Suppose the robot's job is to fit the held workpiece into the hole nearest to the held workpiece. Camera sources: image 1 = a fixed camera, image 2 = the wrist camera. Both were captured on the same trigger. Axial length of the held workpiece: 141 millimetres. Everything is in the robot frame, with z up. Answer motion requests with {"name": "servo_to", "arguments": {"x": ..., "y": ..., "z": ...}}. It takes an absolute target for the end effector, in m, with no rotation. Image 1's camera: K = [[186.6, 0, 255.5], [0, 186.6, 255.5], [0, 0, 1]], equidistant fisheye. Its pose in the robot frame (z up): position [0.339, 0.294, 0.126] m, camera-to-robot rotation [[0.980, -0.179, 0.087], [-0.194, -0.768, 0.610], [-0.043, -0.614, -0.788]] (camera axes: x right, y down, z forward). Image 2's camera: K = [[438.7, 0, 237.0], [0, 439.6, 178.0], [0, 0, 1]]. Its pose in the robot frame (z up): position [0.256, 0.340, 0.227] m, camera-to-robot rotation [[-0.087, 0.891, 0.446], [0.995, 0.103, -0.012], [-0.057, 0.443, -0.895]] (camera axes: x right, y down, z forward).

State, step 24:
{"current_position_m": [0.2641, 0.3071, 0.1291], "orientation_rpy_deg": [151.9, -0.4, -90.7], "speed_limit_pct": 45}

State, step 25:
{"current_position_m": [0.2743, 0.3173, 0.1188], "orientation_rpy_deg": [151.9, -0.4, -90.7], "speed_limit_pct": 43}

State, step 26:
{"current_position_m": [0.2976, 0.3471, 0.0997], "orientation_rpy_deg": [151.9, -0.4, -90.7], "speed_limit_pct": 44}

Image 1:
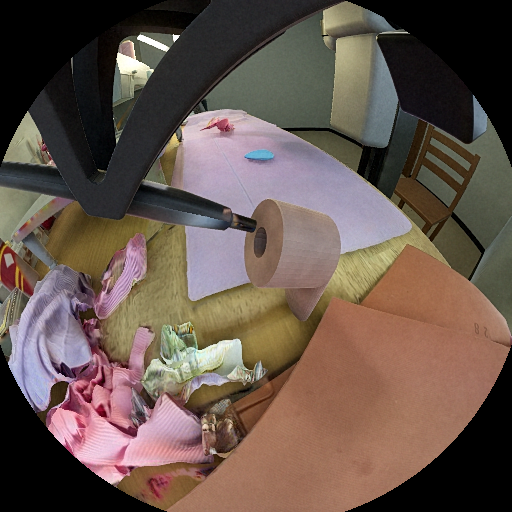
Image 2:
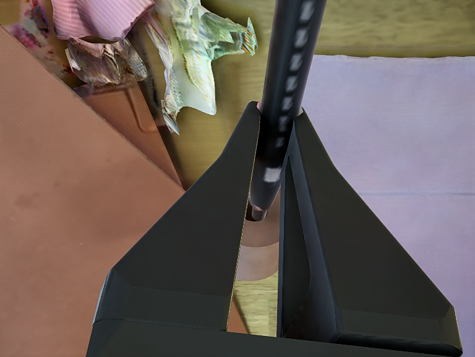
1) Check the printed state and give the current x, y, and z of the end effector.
[0.2976, 0.3471, 0.0997]
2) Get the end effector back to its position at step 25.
{"name": "servo_to", "arguments": {"x": 0.2743, "y": 0.3173, "z": 0.1188}}
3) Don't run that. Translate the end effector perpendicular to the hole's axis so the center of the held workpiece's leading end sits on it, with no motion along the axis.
{"name": "servo_to", "arguments": {"x": 0.2950, "y": 0.3449, "z": 0.0940}}
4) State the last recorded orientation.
[151.9, -0.4, -90.7]
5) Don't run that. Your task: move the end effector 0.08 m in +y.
{"name": "servo_to", "arguments": {"x": 0.2976, "y": 0.4271, "z": 0.0997}}
